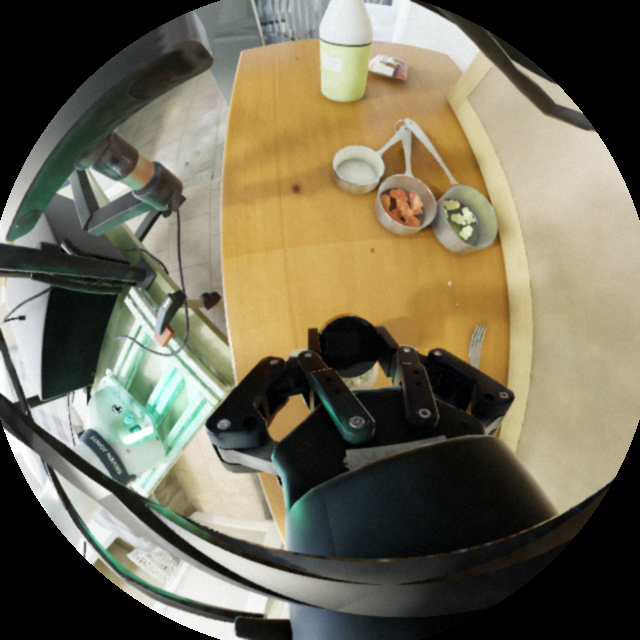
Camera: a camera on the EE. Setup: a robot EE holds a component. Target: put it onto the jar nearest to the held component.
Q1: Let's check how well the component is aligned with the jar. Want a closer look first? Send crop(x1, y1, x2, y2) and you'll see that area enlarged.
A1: crop(260, 260, 420, 420)
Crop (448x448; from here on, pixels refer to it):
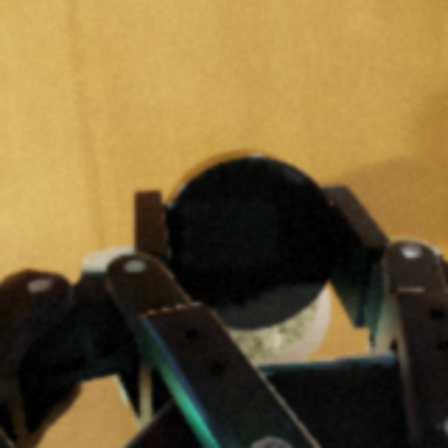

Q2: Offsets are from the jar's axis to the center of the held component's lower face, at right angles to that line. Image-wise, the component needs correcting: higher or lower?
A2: Lower

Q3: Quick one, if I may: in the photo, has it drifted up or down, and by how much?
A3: Up, 23.6 mm

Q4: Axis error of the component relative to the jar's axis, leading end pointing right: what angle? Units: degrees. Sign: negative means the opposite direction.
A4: -3.2

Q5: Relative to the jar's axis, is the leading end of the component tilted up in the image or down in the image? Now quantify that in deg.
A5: 7.6° up

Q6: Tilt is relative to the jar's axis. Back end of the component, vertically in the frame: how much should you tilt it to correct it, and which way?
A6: 7.6°, up
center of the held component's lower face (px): [244, 234]
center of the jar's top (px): [257, 302]
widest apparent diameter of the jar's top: 124 px
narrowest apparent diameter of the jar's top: 117 px
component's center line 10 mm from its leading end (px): [250, 245]
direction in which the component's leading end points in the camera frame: [-0.03, -0.18, 0.98]
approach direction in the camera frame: [0.02, -0.05, 1.00]

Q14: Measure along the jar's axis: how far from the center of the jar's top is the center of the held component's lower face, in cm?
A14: Unclear at this size: about 1.20 to 3.20 cm. A closer look would settle it.
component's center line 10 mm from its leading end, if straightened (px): [247, 240]
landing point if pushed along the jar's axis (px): [238, 224]
